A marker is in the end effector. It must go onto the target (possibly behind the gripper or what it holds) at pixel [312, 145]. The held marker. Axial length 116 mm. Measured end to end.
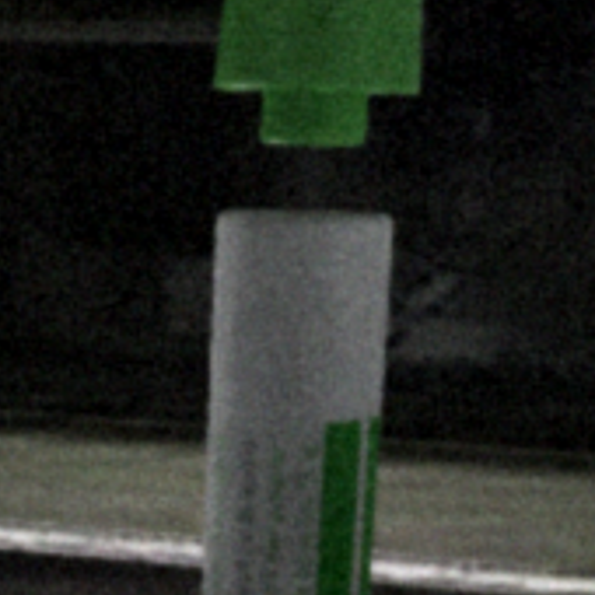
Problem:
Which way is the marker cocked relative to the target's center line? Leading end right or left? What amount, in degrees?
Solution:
Left, 1°

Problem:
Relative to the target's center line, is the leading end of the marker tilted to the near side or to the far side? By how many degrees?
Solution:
Far side, 1°

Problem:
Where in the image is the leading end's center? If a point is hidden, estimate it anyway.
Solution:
[304, 212]

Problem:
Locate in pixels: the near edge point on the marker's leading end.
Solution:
[304, 216]

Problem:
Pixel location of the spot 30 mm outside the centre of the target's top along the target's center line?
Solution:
[290, 462]

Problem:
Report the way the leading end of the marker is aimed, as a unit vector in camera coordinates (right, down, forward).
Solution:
[0.01, -0.96, -0.29]

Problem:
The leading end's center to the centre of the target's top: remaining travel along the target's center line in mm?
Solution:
6.3 mm

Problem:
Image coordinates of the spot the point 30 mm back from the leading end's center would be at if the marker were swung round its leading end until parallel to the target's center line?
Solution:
[284, 514]

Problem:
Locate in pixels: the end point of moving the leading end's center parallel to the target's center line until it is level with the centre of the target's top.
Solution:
[309, 144]

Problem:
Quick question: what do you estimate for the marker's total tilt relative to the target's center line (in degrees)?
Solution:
1°
